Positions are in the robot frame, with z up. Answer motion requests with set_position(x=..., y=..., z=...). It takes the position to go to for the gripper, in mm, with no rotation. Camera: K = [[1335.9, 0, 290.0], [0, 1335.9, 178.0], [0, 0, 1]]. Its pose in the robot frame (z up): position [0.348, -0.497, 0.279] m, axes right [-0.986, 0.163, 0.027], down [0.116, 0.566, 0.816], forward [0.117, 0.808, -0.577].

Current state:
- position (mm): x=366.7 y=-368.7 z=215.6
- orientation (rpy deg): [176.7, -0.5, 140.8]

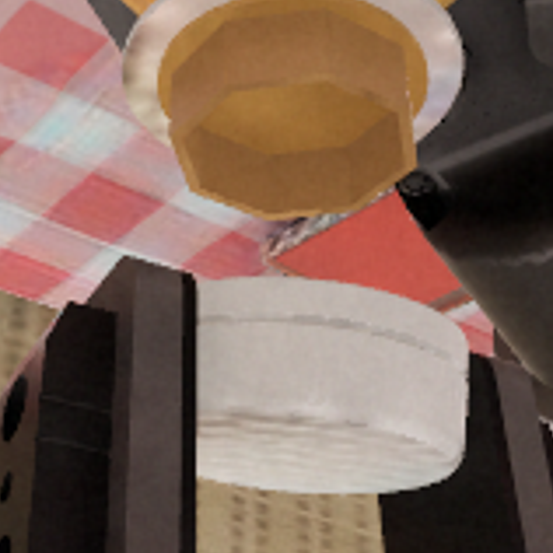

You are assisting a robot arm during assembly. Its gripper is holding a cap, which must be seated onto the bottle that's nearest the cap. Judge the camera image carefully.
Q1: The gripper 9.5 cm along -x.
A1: set_position(x=271.7, y=-368.7, z=215.6)
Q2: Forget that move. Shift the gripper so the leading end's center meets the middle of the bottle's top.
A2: set_position(x=366.7, y=-369.1, z=191.1)
